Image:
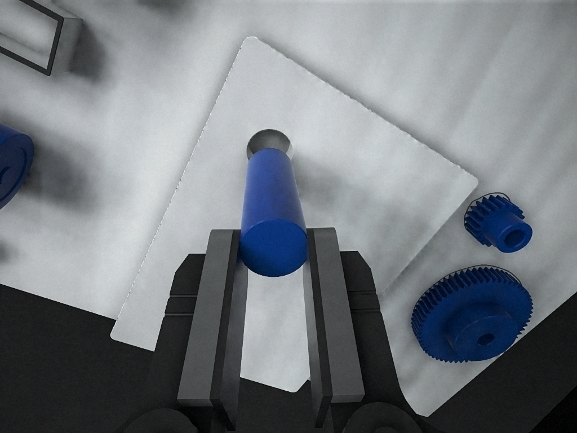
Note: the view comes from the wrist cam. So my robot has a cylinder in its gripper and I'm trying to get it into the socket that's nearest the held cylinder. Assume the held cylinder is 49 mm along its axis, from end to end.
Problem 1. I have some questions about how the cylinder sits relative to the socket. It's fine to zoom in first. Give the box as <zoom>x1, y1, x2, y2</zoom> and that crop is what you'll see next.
<zoom>200, 100, 390, 290</zoom>
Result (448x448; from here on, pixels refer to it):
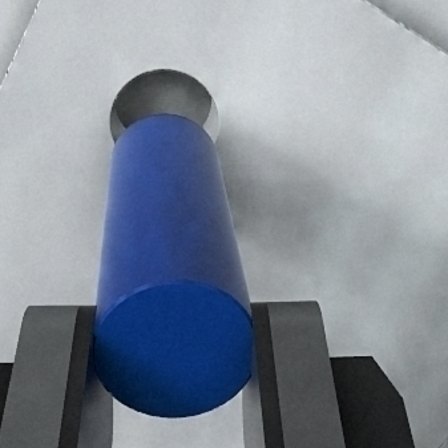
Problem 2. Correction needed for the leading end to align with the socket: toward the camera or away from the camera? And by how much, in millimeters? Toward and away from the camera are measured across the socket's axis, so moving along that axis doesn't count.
toward, 3.2 mm
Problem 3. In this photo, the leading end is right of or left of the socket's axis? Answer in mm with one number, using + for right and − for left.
-0.4
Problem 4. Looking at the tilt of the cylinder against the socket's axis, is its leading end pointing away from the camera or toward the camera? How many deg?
toward, 1°
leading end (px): (164, 164)
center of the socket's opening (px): (164, 123)
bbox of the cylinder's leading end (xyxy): [111, 112, 218, 213]
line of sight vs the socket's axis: 18°
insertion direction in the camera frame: [-0.07, -0.48, 0.87]
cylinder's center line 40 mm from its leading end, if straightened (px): (173, 301)
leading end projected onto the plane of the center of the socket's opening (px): (163, 143)
